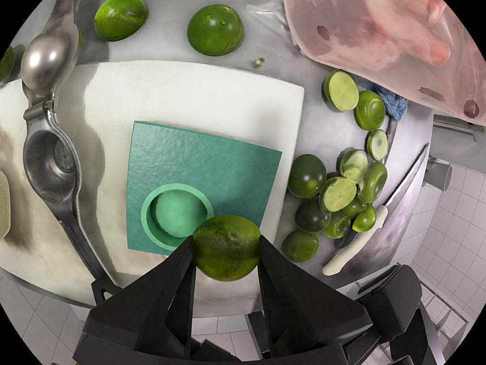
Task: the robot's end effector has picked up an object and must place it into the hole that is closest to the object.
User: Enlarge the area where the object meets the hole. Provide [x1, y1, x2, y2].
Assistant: [120, 120, 350, 350]
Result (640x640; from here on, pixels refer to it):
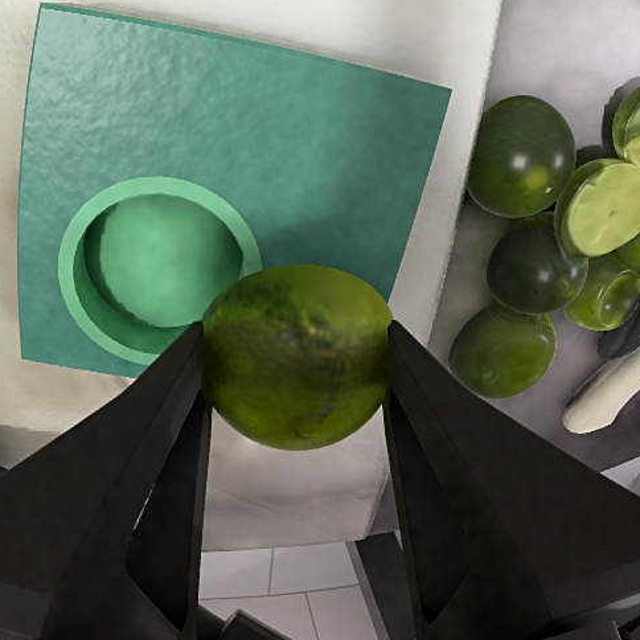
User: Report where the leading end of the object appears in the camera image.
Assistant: x=296, y=348
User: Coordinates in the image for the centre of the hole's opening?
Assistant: x=158, y=280
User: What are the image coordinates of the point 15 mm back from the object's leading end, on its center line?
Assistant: x=300, y=398
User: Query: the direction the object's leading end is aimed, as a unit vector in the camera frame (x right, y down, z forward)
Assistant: [-0.12, -0.40, 0.91]
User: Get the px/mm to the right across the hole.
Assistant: 3.8
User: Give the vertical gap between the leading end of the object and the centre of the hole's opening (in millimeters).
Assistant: 25
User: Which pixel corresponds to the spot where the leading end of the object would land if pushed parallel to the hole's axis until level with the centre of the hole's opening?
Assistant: x=280, y=293
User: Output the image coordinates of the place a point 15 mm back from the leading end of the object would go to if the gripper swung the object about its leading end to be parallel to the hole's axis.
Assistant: x=309, y=392
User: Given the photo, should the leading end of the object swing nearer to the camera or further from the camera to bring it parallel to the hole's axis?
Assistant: Further
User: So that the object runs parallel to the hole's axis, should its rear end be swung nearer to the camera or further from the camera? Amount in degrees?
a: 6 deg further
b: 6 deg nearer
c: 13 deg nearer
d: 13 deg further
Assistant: b
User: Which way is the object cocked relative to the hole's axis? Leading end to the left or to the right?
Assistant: Right
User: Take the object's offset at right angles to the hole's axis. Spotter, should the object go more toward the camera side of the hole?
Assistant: Yes
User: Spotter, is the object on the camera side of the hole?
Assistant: No
